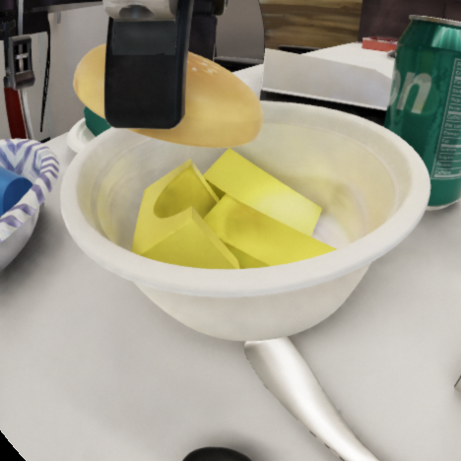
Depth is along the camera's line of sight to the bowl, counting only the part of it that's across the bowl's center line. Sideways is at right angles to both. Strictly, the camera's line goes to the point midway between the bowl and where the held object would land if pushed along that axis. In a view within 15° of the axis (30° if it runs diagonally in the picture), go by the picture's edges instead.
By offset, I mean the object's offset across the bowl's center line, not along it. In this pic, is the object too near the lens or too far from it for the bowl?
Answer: Too near
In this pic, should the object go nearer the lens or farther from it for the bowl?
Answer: Farther
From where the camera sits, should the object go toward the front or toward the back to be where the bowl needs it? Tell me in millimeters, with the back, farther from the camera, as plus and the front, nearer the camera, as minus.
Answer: +2.4 mm
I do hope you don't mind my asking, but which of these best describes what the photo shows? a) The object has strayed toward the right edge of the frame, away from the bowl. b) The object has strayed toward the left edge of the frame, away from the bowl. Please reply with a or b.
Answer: b
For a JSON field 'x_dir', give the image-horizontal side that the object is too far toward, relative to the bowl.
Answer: left
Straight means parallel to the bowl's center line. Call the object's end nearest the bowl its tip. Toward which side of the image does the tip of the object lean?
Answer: Left
